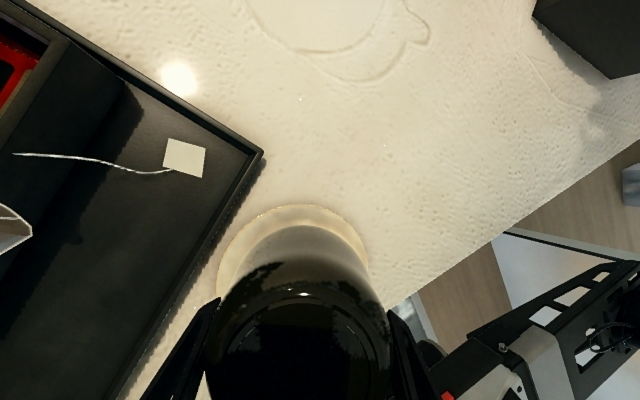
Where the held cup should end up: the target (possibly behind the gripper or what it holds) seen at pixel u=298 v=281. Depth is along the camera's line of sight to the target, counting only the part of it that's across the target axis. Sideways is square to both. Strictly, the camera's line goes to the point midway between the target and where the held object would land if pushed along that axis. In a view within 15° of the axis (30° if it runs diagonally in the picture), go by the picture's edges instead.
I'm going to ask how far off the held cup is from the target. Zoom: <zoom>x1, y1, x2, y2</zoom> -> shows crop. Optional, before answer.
<zoom>180, 60, 520, 400</zoom>
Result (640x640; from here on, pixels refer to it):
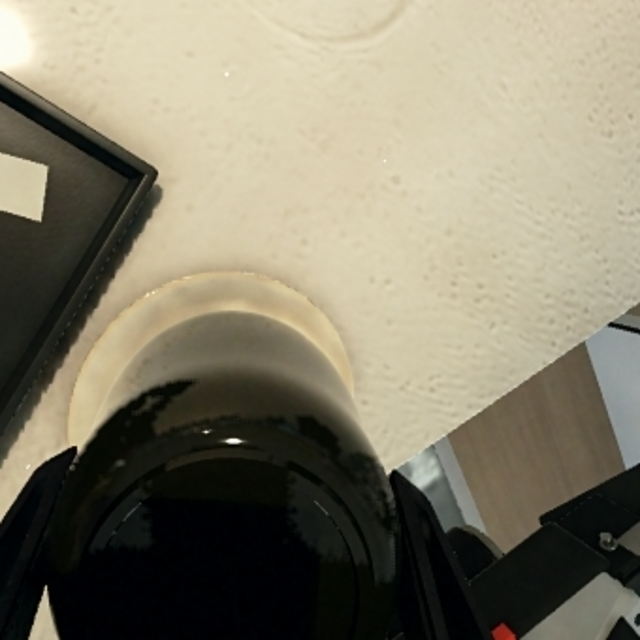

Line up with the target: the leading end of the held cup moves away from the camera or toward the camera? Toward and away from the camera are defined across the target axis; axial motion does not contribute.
Away
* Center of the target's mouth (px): (222, 416)
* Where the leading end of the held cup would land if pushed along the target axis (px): (221, 413)
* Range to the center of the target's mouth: 21.2 cm
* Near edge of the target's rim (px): (158, 299)
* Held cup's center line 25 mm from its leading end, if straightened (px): (248, 461)
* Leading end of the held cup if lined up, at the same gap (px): (231, 432)

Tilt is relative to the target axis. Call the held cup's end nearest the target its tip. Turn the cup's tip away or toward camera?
toward

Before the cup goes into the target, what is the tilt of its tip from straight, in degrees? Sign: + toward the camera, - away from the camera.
-11°
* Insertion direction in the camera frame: [-0.29, -0.11, 0.95]
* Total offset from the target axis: 1 mm
